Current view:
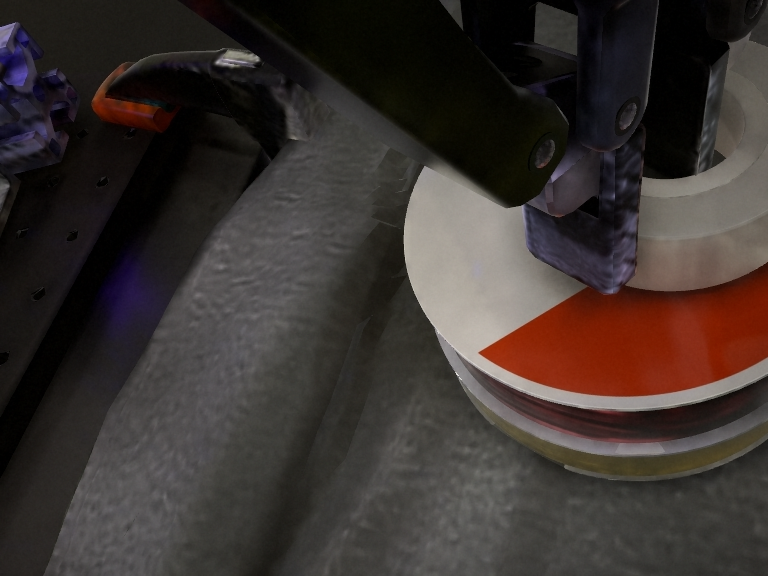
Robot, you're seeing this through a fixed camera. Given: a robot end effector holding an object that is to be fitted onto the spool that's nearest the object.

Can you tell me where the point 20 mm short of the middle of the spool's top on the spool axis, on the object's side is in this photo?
(609, 143)
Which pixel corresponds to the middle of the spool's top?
(612, 204)
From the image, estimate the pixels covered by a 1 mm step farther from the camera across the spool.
3.5
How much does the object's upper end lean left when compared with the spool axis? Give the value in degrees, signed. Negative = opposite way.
1
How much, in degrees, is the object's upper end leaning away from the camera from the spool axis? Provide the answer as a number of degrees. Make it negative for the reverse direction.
-1
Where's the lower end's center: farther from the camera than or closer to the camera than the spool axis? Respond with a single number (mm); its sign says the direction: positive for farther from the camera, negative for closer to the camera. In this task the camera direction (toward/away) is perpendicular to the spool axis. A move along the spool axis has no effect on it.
2.3
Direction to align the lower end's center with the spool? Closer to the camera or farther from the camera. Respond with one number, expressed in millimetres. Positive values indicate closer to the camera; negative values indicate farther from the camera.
2.3
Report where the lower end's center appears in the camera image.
(669, 186)
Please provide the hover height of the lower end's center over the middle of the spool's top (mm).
2.8
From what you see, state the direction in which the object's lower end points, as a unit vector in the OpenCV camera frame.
[0.31, 0.52, 0.80]
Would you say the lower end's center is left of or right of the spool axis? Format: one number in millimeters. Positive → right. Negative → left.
11.9
